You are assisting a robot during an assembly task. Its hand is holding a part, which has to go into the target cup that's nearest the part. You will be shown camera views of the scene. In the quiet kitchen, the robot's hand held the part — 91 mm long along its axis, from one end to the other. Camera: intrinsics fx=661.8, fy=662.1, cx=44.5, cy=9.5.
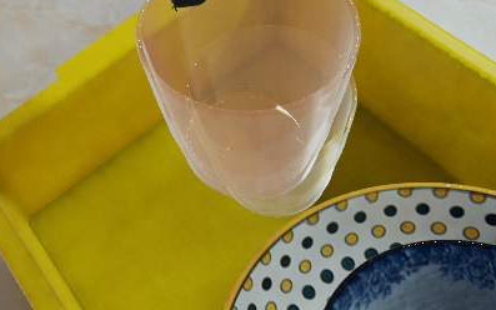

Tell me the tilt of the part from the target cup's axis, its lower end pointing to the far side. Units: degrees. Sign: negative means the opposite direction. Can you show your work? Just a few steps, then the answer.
If it were straight, the part would be seen about 28° from end-on
It's seen about 30° from end-on
Its back end leans 30 - 28 = 2° to the far side, so its lower end points to the near side
Answer: -2
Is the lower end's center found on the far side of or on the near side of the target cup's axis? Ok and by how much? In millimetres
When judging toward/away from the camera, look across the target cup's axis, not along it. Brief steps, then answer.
Lower end at [247, 141], target cup at [267, 88]
Gap along the axis ≈ 2.4 mm
Pushed straight in, it lands at [248, 144]
Its miss has a component of 54.8 px to the near side
Scale that way ≈ 1.74 px/mm
Offset = 54.8 / 1.74 = 31.5 mm
Answer: 31.5 mm to the near side
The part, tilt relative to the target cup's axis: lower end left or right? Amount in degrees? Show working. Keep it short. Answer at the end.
Lower end at [247, 141]
50 mm back along its center line: [245, 83]
If it were straight, that would be at [241, 86]
The difference has a component of 4.1 px right
At about 2.4 px/mm, that's 4.1 / 2.4 = 1.7 mm
Its back end leans asin(1.7 / 50) = 2° that way, so its lower end points left
Answer: 2° left
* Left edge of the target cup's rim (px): [188, 92]
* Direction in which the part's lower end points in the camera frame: [0.24, 0.65, 0.72]
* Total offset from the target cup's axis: 33.6 mm
